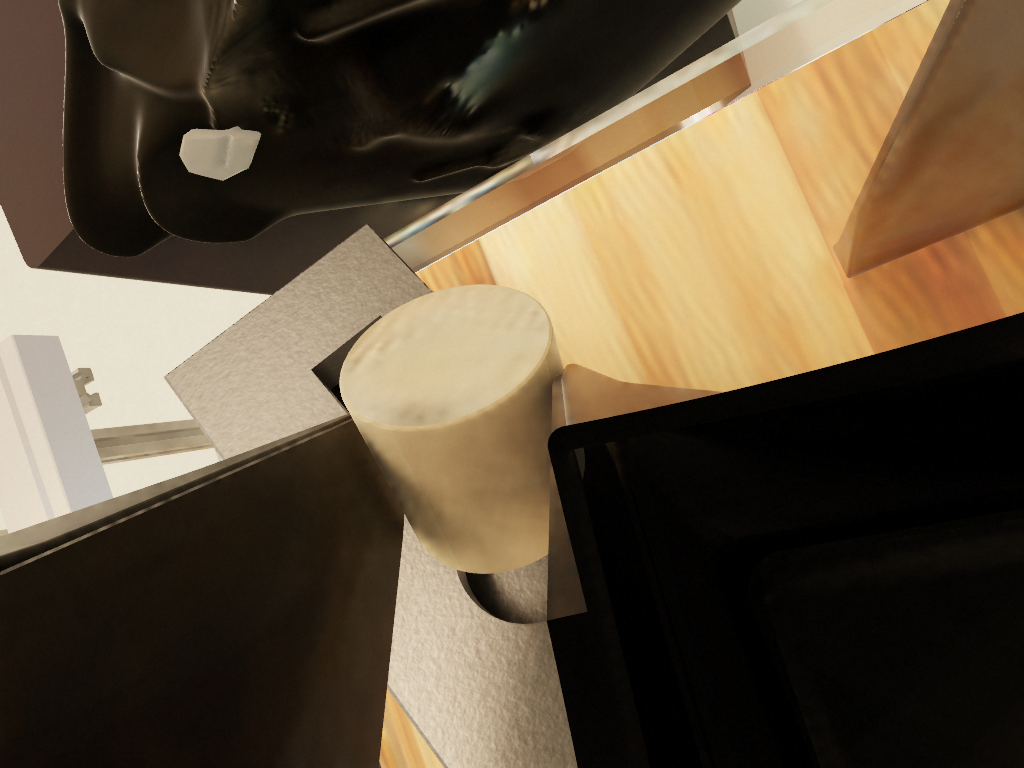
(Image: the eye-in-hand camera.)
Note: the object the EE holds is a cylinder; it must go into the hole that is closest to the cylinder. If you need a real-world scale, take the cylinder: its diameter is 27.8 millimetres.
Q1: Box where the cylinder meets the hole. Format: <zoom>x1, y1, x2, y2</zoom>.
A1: <zoom>320, 260, 730, 670</zoom>
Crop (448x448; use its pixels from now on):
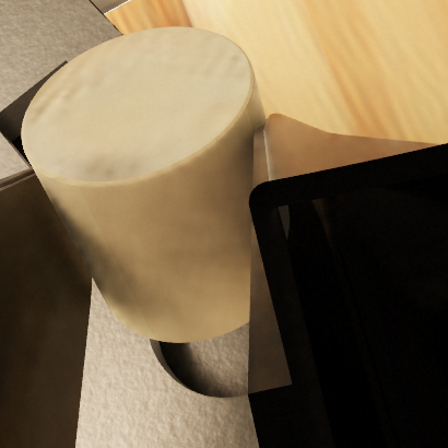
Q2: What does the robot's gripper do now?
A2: Swing the cylinder's back end 9° right and 27° down in the image, pivoting on its leading end. Shift the cylinder 1 mm right and 3 mm down in the image. Then push it straight in.
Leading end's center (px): (197, 257)
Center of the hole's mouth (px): (223, 316)
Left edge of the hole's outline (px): (146, 317)
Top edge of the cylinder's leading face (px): (209, 185)
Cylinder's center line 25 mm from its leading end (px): (146, 124)
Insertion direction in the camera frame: [0.09, 0.35, 0.93]
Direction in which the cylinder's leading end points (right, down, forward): [0.24, 0.73, 0.64]
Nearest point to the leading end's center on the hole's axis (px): (202, 277)
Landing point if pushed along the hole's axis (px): (219, 301)
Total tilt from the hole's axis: 29°
